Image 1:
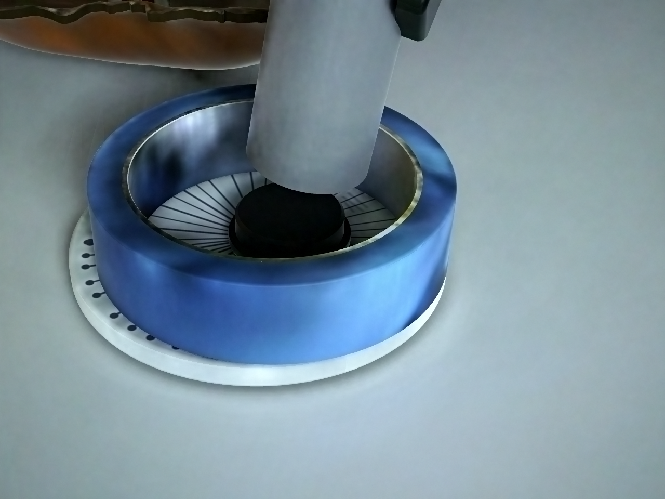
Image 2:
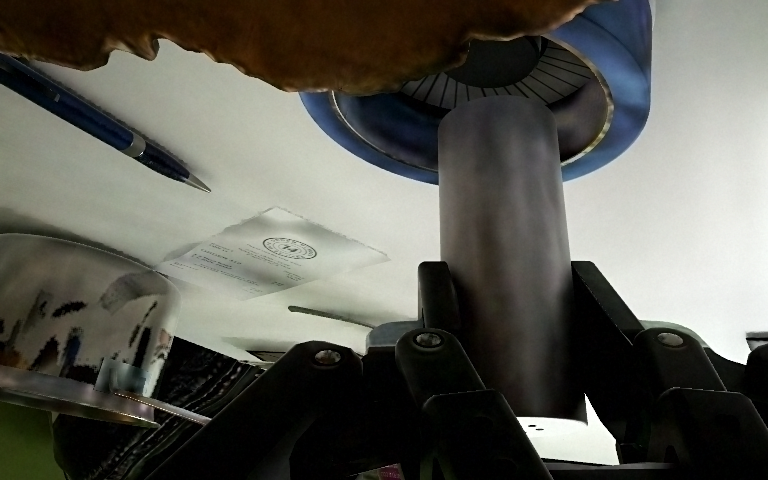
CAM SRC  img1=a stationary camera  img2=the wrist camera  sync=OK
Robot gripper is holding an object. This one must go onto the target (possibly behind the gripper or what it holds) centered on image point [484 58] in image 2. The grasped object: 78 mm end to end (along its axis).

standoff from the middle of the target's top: 20 mm
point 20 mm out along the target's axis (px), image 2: (476, 119)
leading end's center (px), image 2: (496, 130)
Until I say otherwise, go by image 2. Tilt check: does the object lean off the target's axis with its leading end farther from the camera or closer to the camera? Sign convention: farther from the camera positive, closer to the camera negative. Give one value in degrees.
1
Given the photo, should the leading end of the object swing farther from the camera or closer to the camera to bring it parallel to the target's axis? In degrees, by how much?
closer, 1°
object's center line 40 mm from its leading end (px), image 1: (337, 13)
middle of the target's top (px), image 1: (289, 210)
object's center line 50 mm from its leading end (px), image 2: (507, 307)
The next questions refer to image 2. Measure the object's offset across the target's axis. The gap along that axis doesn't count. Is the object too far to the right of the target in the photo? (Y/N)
Y
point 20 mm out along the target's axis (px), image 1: (290, 146)
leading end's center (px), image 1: (307, 157)
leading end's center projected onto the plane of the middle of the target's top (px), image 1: (306, 221)
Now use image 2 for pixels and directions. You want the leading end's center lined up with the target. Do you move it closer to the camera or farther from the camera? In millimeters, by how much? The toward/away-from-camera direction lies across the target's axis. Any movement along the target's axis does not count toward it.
closer, 4 mm
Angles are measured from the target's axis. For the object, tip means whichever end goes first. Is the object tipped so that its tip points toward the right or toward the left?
Its tip points toward the left.
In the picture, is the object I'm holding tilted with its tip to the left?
Yes
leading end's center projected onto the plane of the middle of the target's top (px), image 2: (503, 69)
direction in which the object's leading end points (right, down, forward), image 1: [-0.19, 0.78, 0.60]
